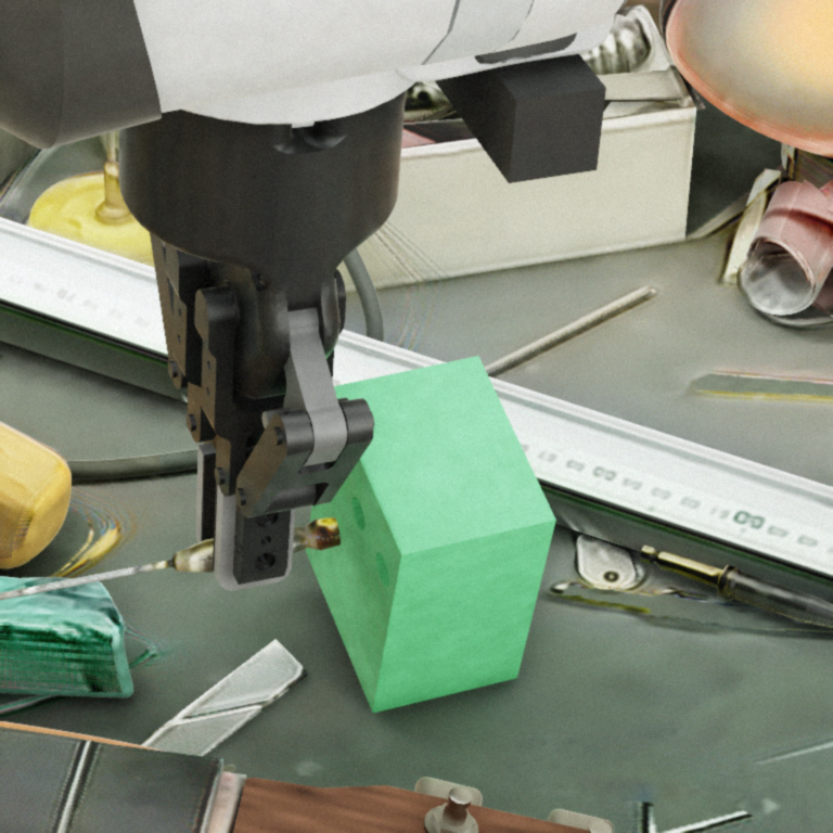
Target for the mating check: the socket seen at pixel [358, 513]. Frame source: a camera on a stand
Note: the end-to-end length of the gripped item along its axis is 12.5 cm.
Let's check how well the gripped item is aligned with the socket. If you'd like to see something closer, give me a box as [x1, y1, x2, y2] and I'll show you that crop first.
[270, 480, 390, 600]
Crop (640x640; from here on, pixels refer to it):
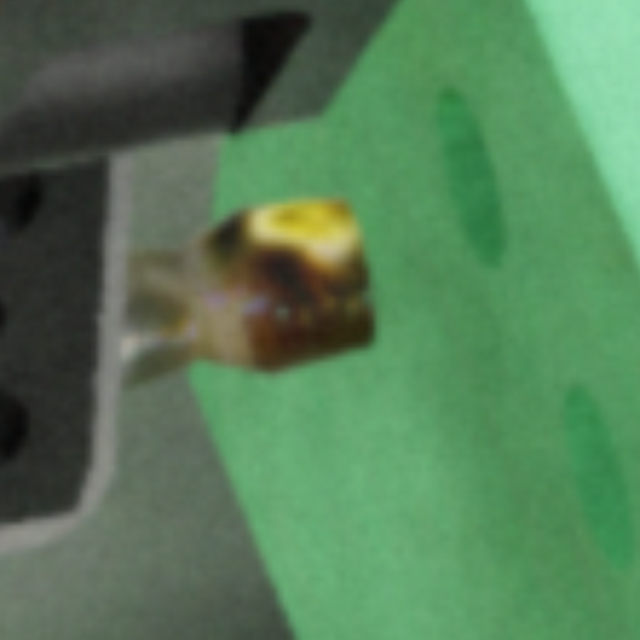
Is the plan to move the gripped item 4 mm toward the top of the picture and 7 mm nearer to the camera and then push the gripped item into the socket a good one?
Yes. It's already straight, so go ahead.
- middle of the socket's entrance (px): [471, 178]
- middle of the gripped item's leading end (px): [367, 269]
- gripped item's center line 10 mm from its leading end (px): [197, 302]
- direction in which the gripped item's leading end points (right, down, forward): [0.93, -0.17, 0.32]
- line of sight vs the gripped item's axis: 73 deg
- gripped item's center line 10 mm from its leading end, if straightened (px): [197, 307]
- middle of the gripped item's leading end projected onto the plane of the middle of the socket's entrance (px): [450, 250]
